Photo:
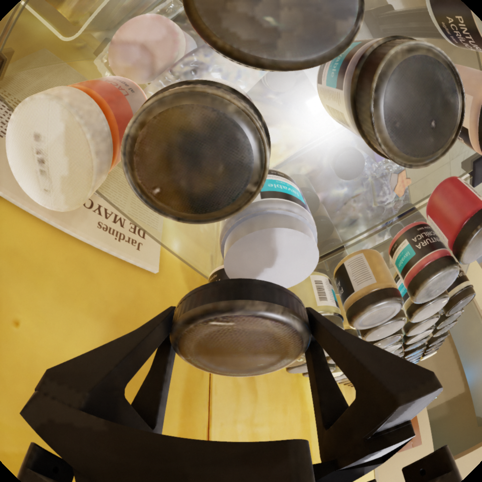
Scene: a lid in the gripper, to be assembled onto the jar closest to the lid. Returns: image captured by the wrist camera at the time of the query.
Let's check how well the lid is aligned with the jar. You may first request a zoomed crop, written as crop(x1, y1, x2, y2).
crop(60, 130, 350, 420)
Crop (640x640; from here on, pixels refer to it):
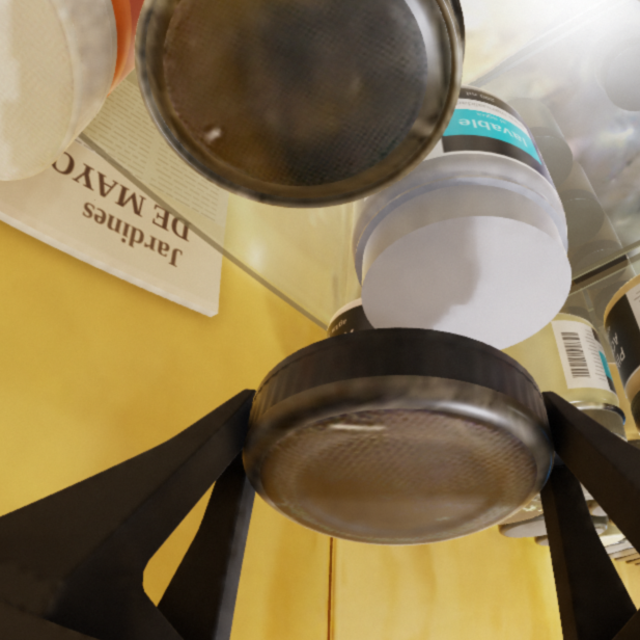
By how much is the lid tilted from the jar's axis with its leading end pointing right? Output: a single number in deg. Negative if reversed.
-1
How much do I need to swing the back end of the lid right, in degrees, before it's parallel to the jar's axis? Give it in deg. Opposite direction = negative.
-1
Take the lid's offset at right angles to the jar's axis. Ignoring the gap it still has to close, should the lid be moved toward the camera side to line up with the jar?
No
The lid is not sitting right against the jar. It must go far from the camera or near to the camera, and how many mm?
Far from the camera, by 2.5 mm.
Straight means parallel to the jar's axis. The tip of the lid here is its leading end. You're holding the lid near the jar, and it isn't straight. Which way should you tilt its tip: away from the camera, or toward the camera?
toward
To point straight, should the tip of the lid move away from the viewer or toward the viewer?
toward
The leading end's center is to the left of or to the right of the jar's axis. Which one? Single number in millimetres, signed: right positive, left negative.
-20.6
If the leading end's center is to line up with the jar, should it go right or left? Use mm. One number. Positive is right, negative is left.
20.6
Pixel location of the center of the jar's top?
(468, 297)
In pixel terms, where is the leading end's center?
(398, 435)
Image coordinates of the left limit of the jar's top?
(361, 306)
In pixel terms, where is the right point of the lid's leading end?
(543, 420)
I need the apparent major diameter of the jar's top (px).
212
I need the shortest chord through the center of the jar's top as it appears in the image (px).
139
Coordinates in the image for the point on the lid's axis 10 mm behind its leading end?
(398, 471)
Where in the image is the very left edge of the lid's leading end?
(258, 440)
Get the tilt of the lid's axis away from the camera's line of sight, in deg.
54
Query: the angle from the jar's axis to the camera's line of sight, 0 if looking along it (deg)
50
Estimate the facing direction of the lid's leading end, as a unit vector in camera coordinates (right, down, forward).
[-0.01, -0.54, 0.84]
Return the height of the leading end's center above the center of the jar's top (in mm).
42.2
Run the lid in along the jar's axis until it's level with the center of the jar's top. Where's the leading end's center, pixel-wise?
(395, 298)
